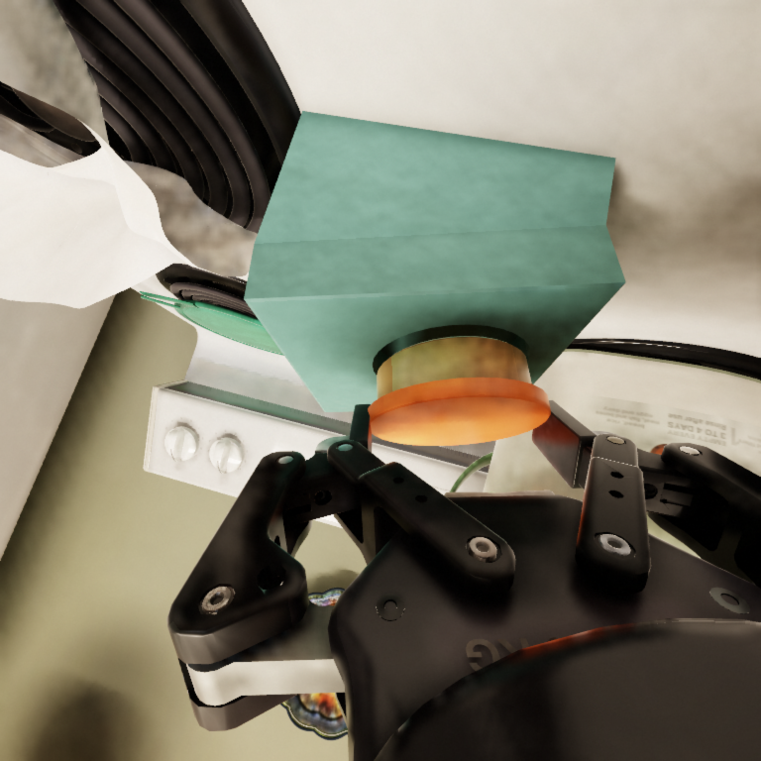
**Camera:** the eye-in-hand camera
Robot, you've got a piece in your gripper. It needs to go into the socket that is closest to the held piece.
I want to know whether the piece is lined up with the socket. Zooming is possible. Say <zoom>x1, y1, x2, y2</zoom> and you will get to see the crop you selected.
<zoom>300, 220, 590, 510</zoom>
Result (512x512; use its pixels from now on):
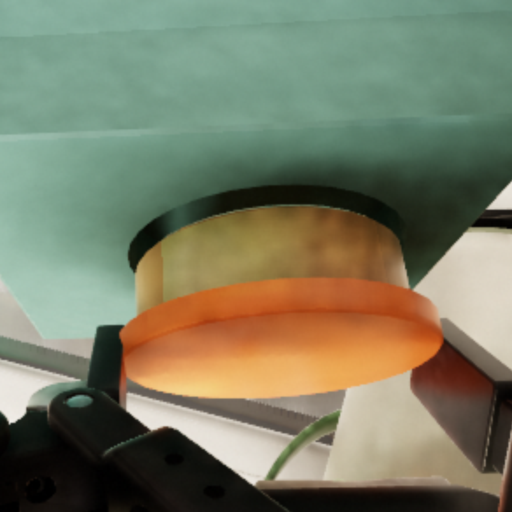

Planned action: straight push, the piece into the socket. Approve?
Not yet. Move the piece 3.7 mm toward the viewer. Then slide it straight in.
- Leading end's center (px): (263, 266)
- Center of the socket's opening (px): (262, 257)
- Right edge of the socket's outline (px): (405, 243)
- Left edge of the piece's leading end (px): (140, 279)
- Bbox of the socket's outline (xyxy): [128, 185, 406, 304]
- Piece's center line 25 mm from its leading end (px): (272, 355)
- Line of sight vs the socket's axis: 65.1 deg
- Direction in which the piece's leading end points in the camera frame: [-0.02, -0.92, 0.39]
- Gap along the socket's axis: 1.0 mm
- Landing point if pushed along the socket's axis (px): (262, 262)
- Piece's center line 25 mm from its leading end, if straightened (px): (271, 356)
